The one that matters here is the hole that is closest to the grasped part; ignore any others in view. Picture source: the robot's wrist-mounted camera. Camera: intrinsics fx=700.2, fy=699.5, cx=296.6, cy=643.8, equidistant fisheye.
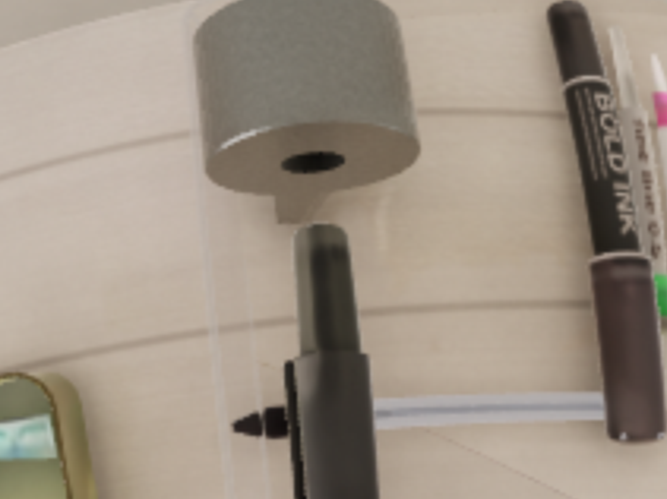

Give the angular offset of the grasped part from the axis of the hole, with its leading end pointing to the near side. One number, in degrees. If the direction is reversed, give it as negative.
-6
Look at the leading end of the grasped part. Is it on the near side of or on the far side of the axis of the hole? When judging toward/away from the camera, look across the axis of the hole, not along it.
far side
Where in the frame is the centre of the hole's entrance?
[313, 162]
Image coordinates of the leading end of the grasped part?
[318, 228]
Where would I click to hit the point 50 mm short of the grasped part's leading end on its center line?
[337, 436]
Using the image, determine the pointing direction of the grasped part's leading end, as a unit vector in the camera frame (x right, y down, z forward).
[-0.08, -0.97, -0.21]
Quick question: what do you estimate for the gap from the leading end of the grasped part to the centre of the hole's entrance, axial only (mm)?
14.3 mm
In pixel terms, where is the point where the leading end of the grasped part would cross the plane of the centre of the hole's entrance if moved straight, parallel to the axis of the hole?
[312, 173]
